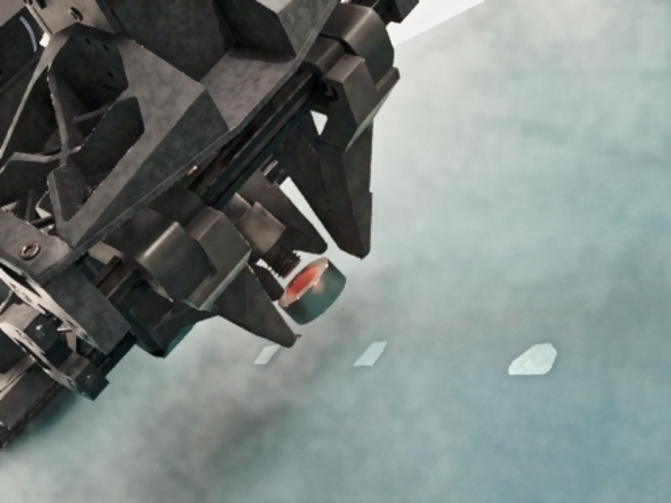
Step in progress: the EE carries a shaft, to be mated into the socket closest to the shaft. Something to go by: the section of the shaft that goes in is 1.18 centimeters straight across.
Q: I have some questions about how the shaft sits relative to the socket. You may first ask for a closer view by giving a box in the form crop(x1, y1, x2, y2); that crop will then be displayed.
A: crop(180, 190, 330, 340)
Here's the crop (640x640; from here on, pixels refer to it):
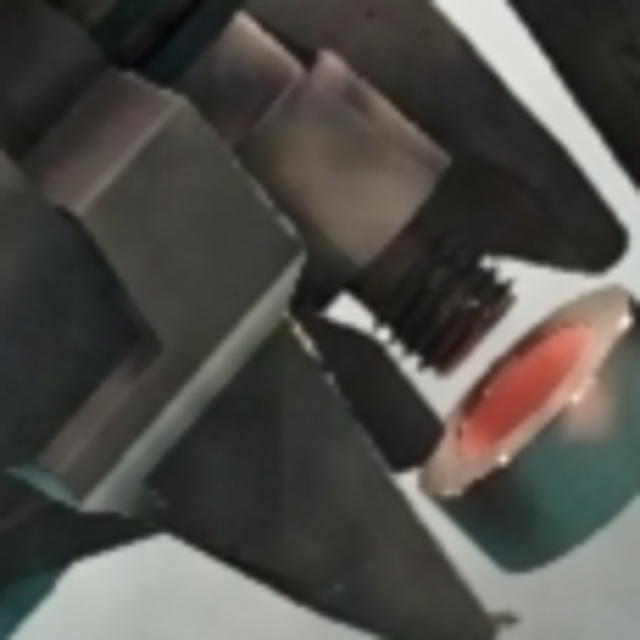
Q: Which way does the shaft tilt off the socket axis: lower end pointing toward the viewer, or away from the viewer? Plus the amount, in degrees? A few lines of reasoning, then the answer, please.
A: If it were straight, the shaft would be seen about 74° from end-on
It's seen about 87° from end-on
Its tail end leans 87 - 74 = 13° away from the viewer, so its lower end points toward the viewer
So: Toward, 13°
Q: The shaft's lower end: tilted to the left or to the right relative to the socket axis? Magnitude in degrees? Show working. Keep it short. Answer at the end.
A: Lower end at (484, 337)
30 mm back along its center line: (223, 108)
If it were straight, that would be at (243, 95)
The difference has a component of 24.1 px to the left
At about 11.71 px/mm, that's 24.1 / 11.71 = 2.1 mm
Its tail end leans asin(2.1 / 30) = 4° that way, so its lower end points to the right
So: Right, 4°
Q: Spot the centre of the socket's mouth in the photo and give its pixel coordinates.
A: (522, 388)
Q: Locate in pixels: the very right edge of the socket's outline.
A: (586, 325)
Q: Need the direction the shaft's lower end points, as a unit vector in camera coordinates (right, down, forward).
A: [0.75, 0.66, 0.07]
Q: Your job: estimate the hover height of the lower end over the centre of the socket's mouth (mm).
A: 4.3 mm
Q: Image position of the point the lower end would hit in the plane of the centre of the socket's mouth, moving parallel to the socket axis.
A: (518, 371)
